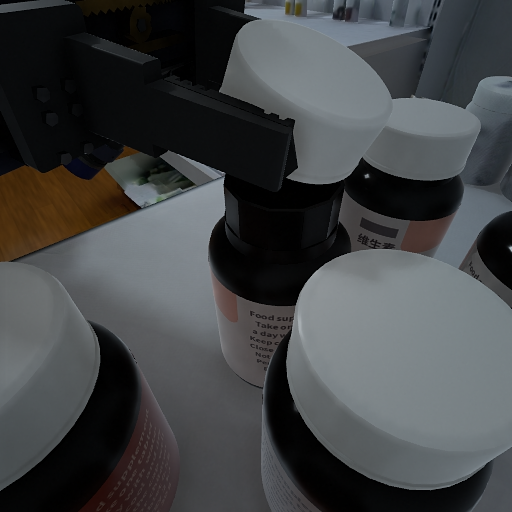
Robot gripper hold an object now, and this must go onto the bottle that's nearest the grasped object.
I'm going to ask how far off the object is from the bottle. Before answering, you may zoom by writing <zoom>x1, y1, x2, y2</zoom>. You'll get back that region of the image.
<zoom>140, 30, 420, 310</zoom>
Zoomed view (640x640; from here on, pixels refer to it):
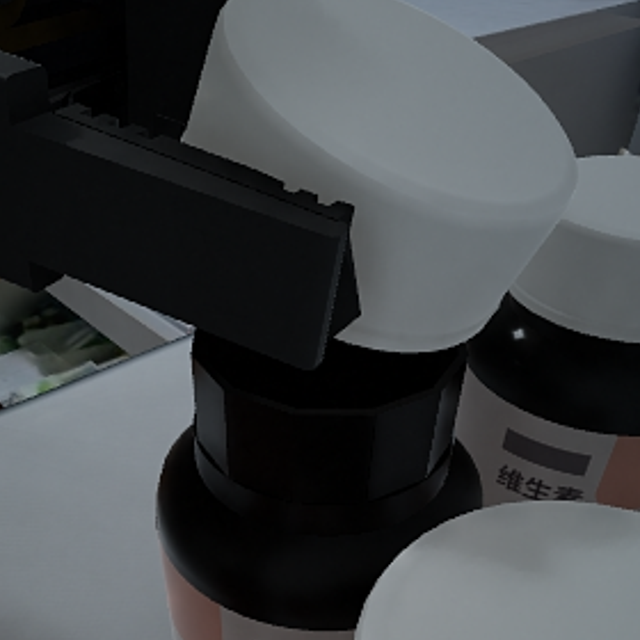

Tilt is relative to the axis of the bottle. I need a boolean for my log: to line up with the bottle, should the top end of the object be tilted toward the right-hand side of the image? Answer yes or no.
no

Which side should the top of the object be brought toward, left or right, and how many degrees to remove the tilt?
Left, 20.4°

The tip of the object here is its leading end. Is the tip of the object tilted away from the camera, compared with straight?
Yes

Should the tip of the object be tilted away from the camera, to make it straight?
No

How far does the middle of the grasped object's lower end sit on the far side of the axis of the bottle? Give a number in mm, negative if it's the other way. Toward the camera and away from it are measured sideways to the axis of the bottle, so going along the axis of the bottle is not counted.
+1.2

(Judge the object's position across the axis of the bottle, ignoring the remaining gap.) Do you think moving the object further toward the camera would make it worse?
No

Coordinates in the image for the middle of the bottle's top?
(326, 335)

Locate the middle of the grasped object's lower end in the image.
(344, 221)

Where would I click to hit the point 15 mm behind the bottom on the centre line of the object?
(394, 118)

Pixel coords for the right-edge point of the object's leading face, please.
(497, 278)

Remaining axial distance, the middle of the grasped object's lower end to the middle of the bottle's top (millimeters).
17.0 mm

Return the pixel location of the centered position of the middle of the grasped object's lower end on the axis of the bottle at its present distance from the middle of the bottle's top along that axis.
(333, 224)

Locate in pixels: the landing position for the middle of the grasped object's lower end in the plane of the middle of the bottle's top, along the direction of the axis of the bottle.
(336, 331)

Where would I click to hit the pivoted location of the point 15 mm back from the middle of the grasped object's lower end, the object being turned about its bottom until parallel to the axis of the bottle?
(352, 99)
